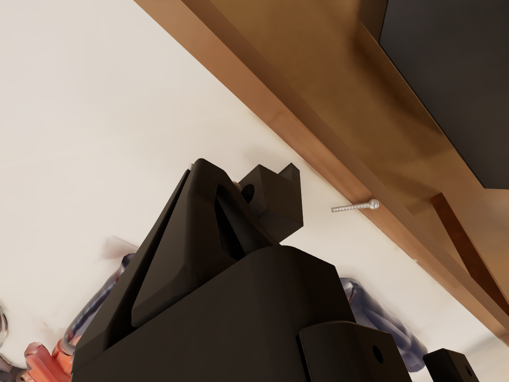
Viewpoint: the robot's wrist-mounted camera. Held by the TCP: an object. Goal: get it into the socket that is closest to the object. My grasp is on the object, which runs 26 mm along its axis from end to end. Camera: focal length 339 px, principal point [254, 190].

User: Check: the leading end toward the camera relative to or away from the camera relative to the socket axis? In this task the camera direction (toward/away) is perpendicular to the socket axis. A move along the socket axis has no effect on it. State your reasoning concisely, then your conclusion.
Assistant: Leading end at [239, 191], socket at [246, 195]
Gap along the axis ≈ 2.5 mm
Pushed straight in, it lands at [243, 193]
Its miss has a component of 3.4 px away from the camera
Scale that way ≈ 1.19 px/mm
Offset = 3.4 / 1.19 = 2.9 mm
Answer: Away
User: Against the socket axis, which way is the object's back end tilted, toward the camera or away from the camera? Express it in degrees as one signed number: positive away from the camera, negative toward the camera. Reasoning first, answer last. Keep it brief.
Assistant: Leading end at [239, 191]
20 mm back along its center line: [202, 173]
If it were straight, that would be at [202, 174]
The difference has a component of 0.2 px away from the camera
At about 1.0 px/mm, that's 0.2 / 1.0 = 0.2 mm
Its back end leans asin(0.2 / 20) = 1° that way, so its leading end points toward the camera
Answer: 1
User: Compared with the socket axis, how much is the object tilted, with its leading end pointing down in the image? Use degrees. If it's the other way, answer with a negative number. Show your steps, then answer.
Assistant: Leading end at [239, 191]
20 mm back along its center line: [202, 173]
If it were straight, that would be at [202, 174]
The difference has a component of 0.7 px up in the image
At about 2.39 px/mm, that's 0.7 / 2.39 = 0.3 mm
Its back end leans asin(0.3 / 20) = 1° that way, so its leading end points down in the image
Answer: 1
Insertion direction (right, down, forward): [0.75, 0.36, 0.55]
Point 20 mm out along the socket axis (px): [209, 178]
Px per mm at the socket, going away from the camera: 1.2
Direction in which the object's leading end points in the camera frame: [0.75, 0.38, 0.55]
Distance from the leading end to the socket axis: 2.9 mm
